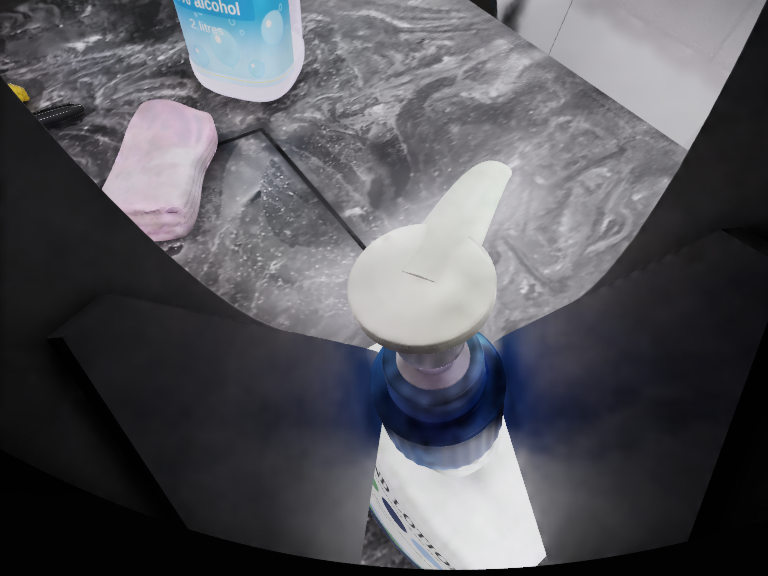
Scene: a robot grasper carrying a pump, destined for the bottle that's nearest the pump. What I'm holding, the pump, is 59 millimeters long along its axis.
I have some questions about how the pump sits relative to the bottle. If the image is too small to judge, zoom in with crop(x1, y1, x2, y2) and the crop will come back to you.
crop(280, 126, 730, 576)
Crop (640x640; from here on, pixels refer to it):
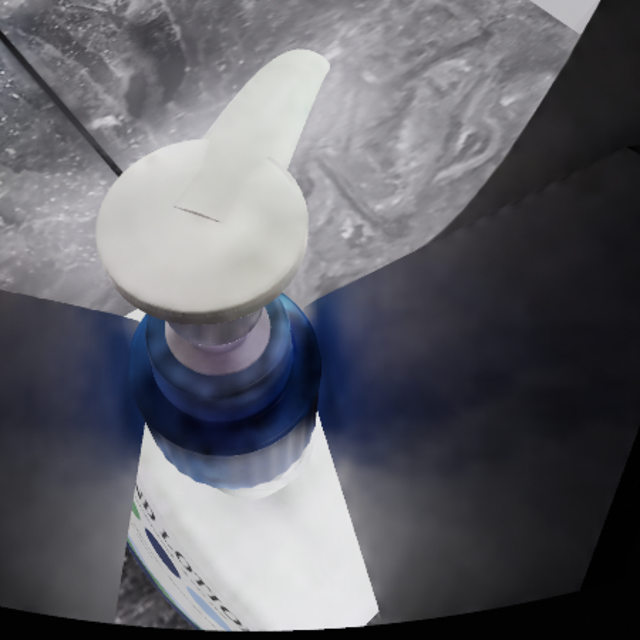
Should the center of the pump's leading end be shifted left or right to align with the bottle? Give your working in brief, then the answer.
Leading end at (230, 403), bottle at (256, 427)
Gap along the axis ≈ 28.0 mm
Pushed straight on, it lands at (204, 440)
Its miss has a component of 53.8 px left
Scale that way ≈ 4.44 px/mm
Offset = 53.8 / 4.44 = 12.1 mm
Answer: right
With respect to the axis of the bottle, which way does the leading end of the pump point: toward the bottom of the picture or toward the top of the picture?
down
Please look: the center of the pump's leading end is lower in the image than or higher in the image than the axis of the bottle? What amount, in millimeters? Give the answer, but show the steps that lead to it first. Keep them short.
Leading end at (230, 403), bottle at (256, 427)
Gap along the axis ≈ 28.0 mm
Pushed straight on, it lands at (204, 440)
Its miss has a component of 14.3 px toward the bottom of the picture
Scale that way ≈ 4.62 px/mm
Offset = 14.3 / 4.62 = 3.1 mm
Answer: 3.1 mm lower
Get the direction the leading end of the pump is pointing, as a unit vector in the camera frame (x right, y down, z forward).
[0.17, 0.58, 0.80]
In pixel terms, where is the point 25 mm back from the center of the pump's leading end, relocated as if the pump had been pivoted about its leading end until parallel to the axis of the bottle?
(266, 354)
